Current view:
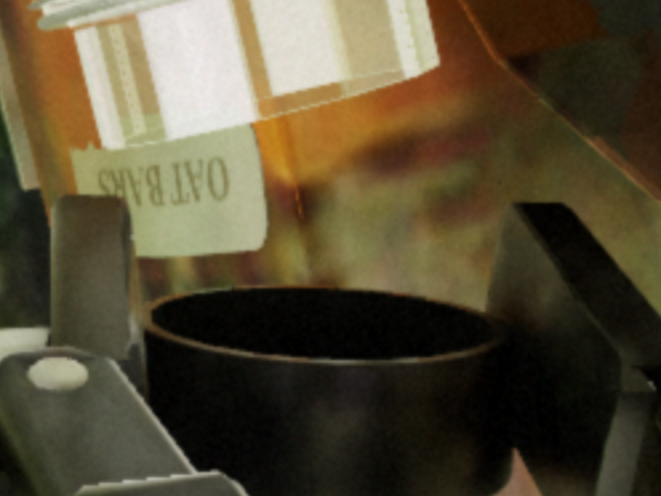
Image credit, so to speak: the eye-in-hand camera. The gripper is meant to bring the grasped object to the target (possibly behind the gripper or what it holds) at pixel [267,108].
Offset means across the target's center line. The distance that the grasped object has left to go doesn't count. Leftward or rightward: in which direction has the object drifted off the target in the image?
Rightward
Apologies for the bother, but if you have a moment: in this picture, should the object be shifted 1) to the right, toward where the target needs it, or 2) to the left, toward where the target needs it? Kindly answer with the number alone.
2
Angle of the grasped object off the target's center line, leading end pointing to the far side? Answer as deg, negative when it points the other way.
-2
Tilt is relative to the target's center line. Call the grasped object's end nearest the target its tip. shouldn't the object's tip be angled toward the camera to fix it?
no
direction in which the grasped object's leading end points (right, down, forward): [0.00, -0.98, -0.18]
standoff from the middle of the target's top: 22.3 mm
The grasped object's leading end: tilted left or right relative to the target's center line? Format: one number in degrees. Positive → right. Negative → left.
14
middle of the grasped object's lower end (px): [320, 317]
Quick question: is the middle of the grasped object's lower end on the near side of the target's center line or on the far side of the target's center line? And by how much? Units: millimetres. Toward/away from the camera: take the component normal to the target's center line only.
Can't tell exactly from this view: somewhere between 3.0 mm to the far side and 22.0 mm to the far side. A closer look or another angle would help.
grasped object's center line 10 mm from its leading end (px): [317, 411]
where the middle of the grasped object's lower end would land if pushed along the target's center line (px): [272, 104]
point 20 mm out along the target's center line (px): [311, 305]
